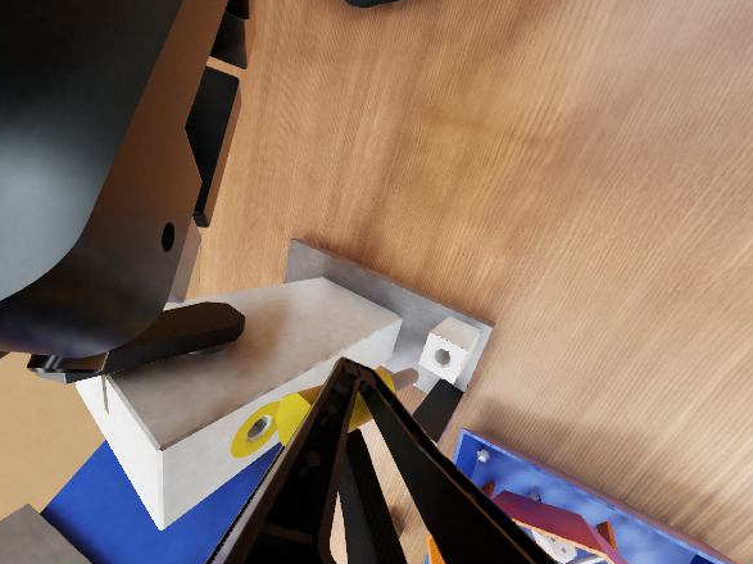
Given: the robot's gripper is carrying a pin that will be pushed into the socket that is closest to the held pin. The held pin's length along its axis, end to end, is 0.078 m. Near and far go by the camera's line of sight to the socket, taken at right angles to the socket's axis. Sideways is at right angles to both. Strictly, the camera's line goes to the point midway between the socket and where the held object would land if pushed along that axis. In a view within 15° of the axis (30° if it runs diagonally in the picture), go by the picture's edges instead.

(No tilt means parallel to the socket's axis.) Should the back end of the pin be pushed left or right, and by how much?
Right, 9°
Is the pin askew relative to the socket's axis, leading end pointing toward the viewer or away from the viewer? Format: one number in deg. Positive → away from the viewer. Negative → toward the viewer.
11
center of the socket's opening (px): (441, 357)
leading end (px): (415, 374)
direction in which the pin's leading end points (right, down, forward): [0.53, 0.10, 0.84]
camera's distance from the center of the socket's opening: 16.9 cm
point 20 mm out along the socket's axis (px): (429, 371)
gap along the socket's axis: 28.2 mm
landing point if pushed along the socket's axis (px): (434, 354)
